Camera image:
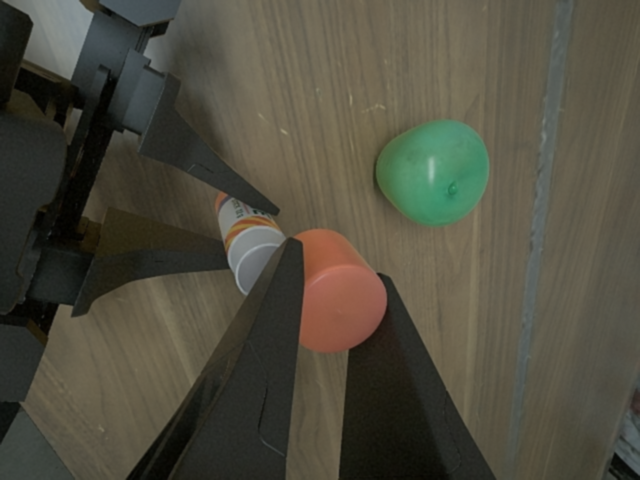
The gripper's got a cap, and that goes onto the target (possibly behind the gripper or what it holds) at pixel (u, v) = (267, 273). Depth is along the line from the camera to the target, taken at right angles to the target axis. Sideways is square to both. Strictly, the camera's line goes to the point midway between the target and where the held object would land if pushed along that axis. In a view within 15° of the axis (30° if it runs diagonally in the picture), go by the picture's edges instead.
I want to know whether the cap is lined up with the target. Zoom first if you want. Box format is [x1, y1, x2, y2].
[180, 100, 430, 350]
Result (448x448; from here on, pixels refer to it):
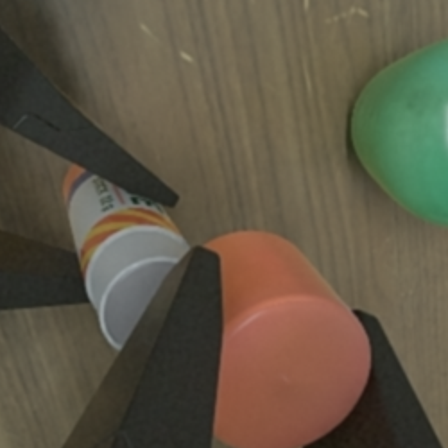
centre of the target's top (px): (157, 310)
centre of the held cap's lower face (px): (242, 301)
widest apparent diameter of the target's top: 116 px
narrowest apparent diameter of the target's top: 99 px
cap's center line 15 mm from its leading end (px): (267, 346)
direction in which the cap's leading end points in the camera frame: [-0.28, -0.39, 0.88]
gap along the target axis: 25.5 mm
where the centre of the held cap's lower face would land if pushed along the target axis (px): (204, 250)
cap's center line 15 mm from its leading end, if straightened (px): (273, 343)

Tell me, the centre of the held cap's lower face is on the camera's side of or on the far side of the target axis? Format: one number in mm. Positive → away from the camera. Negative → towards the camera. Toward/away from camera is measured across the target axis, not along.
-7.0

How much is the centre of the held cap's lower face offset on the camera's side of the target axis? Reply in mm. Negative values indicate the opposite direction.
7.0

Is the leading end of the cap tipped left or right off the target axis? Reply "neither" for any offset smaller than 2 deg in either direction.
right

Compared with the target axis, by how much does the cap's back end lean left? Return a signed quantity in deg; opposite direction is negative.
4
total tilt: 4 deg
